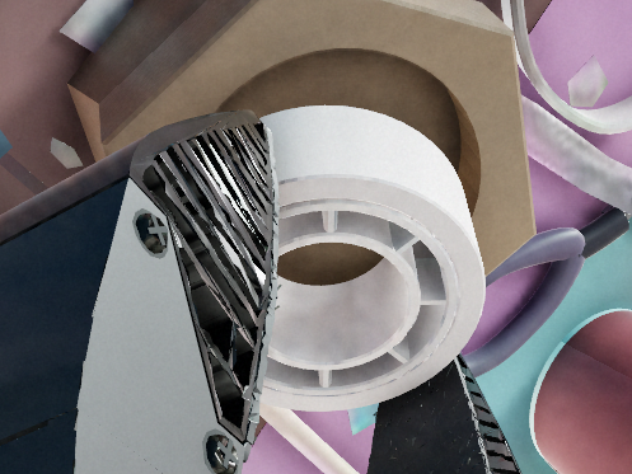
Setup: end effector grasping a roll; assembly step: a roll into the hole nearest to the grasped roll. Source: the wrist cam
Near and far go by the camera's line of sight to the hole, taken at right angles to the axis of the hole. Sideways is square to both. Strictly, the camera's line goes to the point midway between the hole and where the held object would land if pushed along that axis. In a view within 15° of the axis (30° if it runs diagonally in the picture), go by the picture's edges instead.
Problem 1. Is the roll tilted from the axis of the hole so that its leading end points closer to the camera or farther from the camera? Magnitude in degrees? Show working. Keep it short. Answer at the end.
Leading end at [322, 228]
20 mm back along its center line: [328, 304]
If it were straight, that would be at [346, 287]
The difference has a component of 8.9 px farther from the camera
At about 5.02 px/mm, that's 8.9 / 5.02 = 1.8 mm
Its back end leans asin(1.8 / 20) = 5° that way, so its leading end points closer to the camera
Final answer: 5° closer

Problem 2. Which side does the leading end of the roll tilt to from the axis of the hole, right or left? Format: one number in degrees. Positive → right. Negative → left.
11
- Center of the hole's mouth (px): [335, 193]
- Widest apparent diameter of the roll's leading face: 292 px
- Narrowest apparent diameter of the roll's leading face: 228 px
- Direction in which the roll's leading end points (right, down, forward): [-0.07, -0.61, 0.79]
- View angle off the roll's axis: 38°
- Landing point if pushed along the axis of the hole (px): [309, 197]
